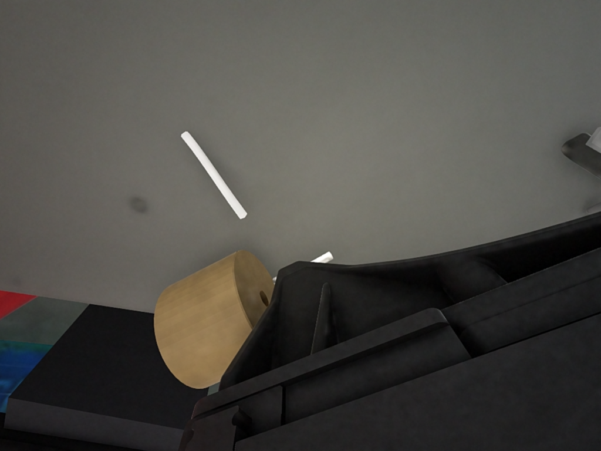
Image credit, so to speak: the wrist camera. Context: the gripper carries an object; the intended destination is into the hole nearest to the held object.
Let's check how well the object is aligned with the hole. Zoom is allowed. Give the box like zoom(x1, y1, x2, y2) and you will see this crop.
zoom(210, 240, 310, 340)
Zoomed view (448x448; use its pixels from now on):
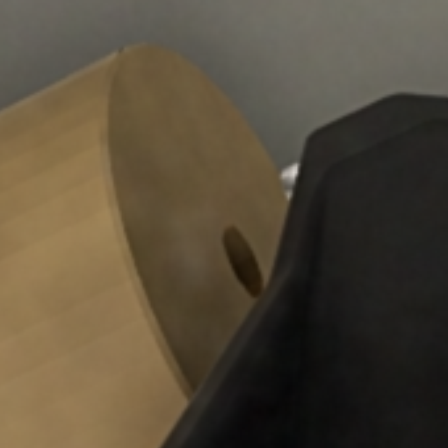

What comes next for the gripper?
Tilt the object's rear end 6° to the far side, pivoting on its leading end. Shift the object 5.1 mm toward the bottom of the picture and 1.8 mm to the near side. Then guide it straight in.
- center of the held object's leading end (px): x=288, y=187
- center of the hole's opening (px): x=243, y=260
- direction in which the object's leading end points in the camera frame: [-0.87, 0.44, 0.23]
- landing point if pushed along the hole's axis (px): x=229, y=215
